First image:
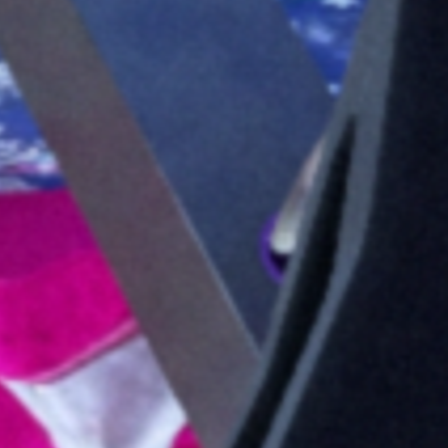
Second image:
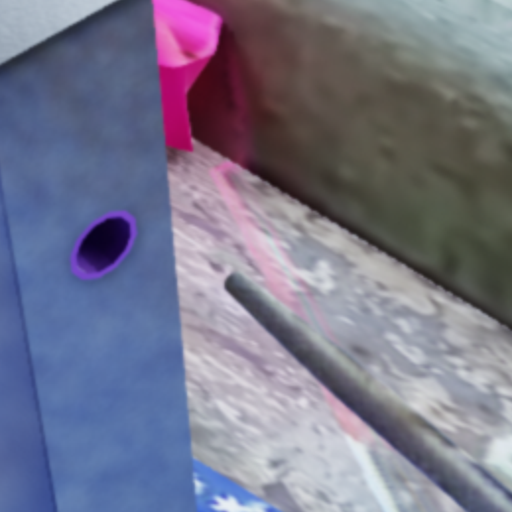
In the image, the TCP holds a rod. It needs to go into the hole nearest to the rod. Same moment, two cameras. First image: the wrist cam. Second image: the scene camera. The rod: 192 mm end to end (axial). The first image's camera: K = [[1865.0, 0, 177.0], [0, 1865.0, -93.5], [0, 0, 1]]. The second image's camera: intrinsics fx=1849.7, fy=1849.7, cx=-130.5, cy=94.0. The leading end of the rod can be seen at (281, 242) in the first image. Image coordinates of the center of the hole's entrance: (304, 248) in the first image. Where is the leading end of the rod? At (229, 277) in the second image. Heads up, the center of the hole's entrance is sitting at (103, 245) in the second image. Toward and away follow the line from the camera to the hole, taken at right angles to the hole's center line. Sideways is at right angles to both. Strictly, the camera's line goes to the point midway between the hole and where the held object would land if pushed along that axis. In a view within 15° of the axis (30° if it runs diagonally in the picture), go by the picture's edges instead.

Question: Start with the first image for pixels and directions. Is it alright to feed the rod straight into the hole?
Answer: No. Move the rod 6 mm to the right and 4 mm toward the top of the picture. Then guide it straight in.
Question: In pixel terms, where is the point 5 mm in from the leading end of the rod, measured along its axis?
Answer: (292, 226)
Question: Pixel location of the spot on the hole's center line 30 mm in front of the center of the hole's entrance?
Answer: (374, 148)
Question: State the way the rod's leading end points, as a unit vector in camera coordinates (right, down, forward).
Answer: [-0.16, 0.48, 0.86]
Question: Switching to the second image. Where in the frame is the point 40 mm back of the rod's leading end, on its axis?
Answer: (491, 504)
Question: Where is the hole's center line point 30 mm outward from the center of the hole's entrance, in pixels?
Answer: (272, 398)
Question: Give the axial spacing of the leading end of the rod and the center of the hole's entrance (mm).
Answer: 14 mm
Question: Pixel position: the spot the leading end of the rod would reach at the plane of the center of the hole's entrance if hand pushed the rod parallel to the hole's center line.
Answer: (150, 209)
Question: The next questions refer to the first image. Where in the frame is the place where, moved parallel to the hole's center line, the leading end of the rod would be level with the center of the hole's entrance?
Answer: (253, 285)
